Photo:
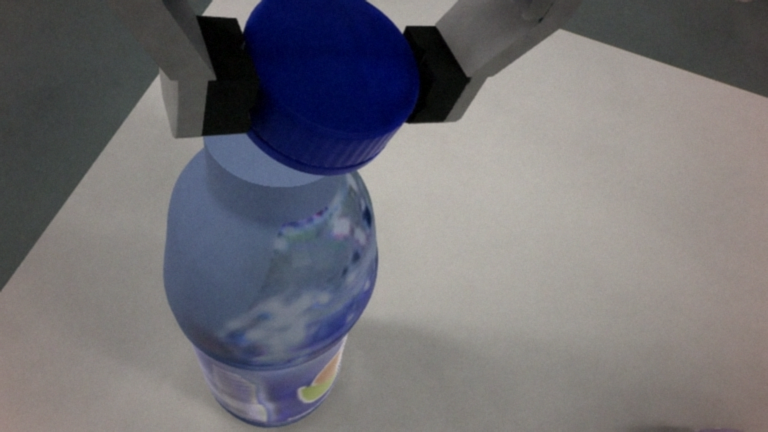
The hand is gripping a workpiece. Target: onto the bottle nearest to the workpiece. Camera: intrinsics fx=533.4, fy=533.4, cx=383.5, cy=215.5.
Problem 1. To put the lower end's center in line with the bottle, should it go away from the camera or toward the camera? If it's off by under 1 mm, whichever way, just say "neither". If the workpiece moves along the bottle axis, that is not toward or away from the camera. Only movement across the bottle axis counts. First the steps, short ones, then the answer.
Lower end at [314, 100], bottle at [277, 129]
Gap along the axis ≈ 5.4 mm
Pushed straight on, it lands at [312, 115]
Its miss has a component of 17.7 px away from the camera
Scale that way ≈ 3.11 px/mm
Offset = 17.7 / 3.11 = 5.7 mm
Final answer: toward
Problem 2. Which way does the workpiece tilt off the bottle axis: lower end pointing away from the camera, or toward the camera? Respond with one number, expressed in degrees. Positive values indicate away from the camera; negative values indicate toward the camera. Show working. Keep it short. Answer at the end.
Lower end at [314, 100]
10 mm back along its center line: [326, 76]
If it were straight, that would be at [317, 69]
The difference has a component of 4.8 px toward the camera
At about 3.16 px/mm, that's 4.8 / 3.16 = 1.5 mm
Its rear end leans asin(1.5 / 10) = 9° that way, so its lower end points away from the camera
Final answer: 9
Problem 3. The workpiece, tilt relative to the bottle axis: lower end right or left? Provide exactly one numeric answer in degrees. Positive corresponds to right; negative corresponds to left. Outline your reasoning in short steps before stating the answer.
Lower end at [314, 100]
10 mm back along its center line: [326, 76]
If it were straight, that would be at [317, 69]
The difference has a component of 9.8 px right
At about 4.46 px/mm, that's 9.8 / 4.46 = 2.2 mm
Its rear end leans asin(2.2 / 10) = 13° that way, so its lower end points left
Final answer: -13
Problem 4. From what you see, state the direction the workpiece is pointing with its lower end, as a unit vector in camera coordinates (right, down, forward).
[-0.40, 0.35, 0.85]
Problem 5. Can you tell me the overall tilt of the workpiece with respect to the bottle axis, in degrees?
15°
